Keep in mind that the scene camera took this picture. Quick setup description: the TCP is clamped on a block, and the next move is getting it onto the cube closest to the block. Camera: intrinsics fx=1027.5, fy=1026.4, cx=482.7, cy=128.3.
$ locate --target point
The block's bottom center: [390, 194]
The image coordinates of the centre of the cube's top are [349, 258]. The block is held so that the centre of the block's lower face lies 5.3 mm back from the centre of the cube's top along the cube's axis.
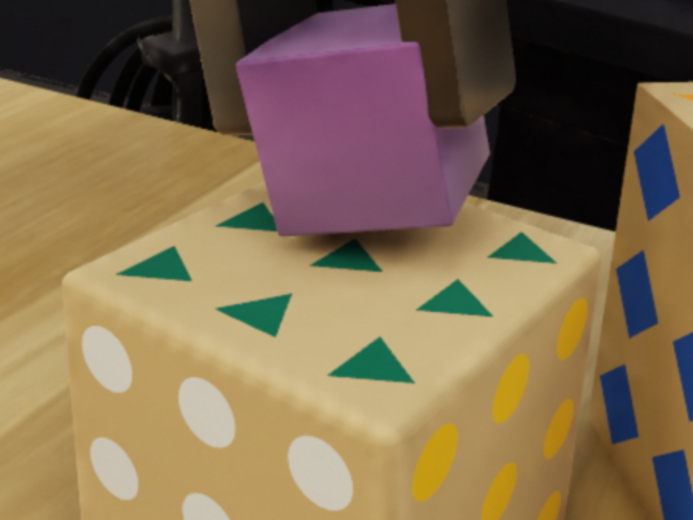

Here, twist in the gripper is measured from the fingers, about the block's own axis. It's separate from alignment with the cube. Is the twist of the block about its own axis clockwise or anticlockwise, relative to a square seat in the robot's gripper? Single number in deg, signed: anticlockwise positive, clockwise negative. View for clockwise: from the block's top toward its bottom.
7.8
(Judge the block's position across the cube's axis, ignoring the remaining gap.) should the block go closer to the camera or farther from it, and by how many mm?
closer to the camera, 10 mm
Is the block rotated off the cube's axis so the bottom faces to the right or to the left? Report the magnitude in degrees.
13.7° right
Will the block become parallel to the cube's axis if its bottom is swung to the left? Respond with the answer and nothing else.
Yes
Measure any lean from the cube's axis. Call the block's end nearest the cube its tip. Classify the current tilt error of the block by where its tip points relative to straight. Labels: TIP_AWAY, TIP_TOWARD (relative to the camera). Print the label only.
TIP_TOWARD
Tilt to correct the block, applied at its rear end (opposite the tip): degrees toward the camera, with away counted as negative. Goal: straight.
4.4°
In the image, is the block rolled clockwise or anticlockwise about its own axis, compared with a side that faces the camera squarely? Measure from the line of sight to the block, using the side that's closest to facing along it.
Clockwise
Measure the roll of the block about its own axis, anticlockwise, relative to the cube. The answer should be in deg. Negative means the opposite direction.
19.8
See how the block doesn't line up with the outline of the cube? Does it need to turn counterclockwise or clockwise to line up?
clockwise
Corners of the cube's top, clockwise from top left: [56, 271], [323, 148], [605, 246], [390, 436]
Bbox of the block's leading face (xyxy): [277, 154, 491, 238]
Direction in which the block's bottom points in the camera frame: [0.16, 0.93, 0.32]
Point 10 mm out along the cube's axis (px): [351, 193]
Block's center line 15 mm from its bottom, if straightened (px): [395, 97]
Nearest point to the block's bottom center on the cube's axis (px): [350, 224]
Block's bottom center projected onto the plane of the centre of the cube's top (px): [388, 226]
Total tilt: 14.4°
